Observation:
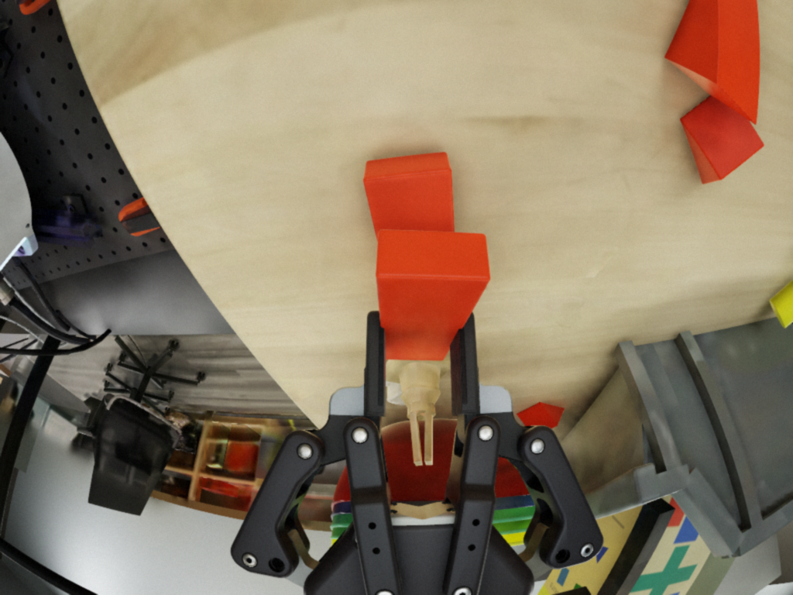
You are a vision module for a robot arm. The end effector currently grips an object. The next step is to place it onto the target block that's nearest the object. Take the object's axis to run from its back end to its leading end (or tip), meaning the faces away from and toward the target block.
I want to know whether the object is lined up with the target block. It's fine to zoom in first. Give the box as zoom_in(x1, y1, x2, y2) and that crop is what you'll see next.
zoom_in(220, 0, 620, 400)
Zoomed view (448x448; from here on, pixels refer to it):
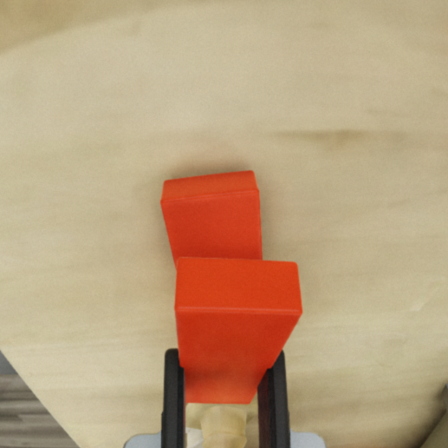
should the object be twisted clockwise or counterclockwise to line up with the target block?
counterclockwise
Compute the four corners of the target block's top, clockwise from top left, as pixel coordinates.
(157, 200), (261, 188), (266, 370), (199, 376)
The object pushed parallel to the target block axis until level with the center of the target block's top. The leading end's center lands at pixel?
(223, 303)
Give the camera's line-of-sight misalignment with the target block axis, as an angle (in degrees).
45°
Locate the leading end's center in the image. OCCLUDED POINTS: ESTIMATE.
(224, 332)
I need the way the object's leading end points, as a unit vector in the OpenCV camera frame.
[0.02, -0.92, 0.40]
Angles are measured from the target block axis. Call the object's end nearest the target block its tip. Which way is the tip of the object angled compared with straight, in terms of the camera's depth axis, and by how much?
Toward the camera, 17°
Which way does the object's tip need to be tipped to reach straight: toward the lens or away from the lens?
Away from the lens, by 17°.
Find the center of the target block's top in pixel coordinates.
(223, 302)
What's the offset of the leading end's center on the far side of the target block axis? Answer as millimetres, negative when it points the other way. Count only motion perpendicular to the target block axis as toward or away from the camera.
0
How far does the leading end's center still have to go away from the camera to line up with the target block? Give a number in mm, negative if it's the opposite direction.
0
